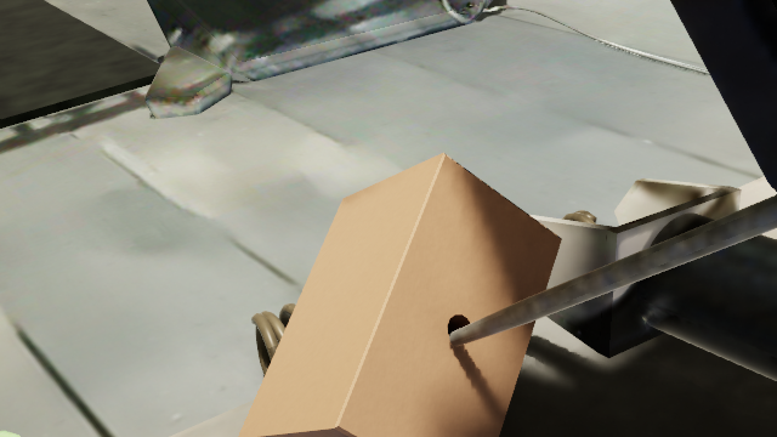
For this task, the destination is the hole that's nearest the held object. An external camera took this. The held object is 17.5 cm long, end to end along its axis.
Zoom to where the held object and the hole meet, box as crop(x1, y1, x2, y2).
crop(400, 277, 560, 437)
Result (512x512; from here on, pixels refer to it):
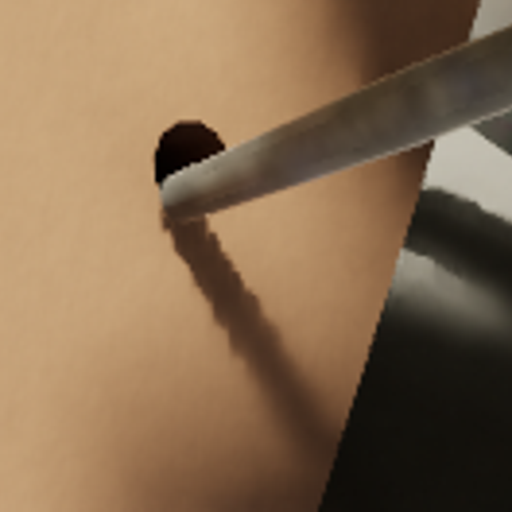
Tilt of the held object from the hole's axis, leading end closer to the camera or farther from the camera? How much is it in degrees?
2 deg closer
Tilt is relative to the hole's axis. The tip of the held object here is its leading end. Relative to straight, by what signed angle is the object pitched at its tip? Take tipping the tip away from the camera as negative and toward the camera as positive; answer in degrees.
+2°
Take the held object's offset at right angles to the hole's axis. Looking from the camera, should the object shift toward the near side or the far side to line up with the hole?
Far side
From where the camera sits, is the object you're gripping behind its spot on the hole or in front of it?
In front
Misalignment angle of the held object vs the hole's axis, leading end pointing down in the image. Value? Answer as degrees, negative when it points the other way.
+6
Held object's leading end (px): x=179, y=199
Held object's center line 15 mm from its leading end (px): x=335, y=137
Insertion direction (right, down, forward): [-0.54, 0.22, 0.81]
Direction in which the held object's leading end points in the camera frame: [-0.54, 0.32, 0.78]
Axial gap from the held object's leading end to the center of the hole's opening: 1.0 mm
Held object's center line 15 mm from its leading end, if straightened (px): x=336, y=166
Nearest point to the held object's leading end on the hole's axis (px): x=203, y=166
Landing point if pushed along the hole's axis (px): x=169, y=201
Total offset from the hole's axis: 2.8 mm
